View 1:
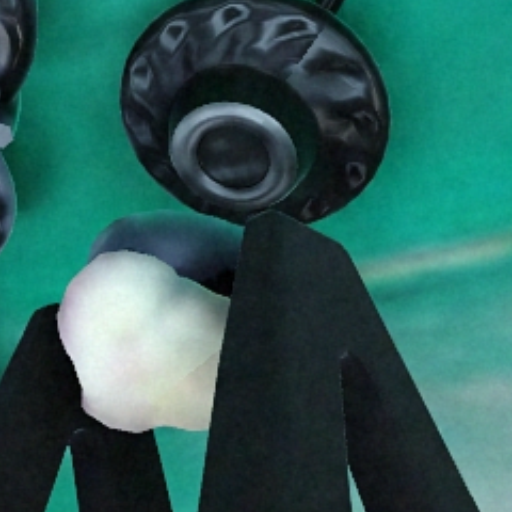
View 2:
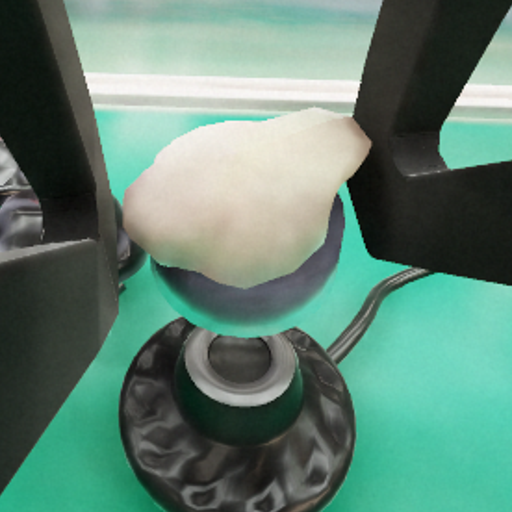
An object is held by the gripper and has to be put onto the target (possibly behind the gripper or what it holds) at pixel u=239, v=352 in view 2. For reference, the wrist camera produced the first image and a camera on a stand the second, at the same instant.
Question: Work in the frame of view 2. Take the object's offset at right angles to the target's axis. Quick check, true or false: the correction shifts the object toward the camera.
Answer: False
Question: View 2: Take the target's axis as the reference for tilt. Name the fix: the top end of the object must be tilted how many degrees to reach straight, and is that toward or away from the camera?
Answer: 14 degrees away from the camera
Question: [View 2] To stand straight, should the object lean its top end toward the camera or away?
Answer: away
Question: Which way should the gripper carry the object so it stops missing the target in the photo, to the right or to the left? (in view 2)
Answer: It should carry it to the right.
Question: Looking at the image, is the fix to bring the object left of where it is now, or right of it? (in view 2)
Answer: The fix is to bring it right.
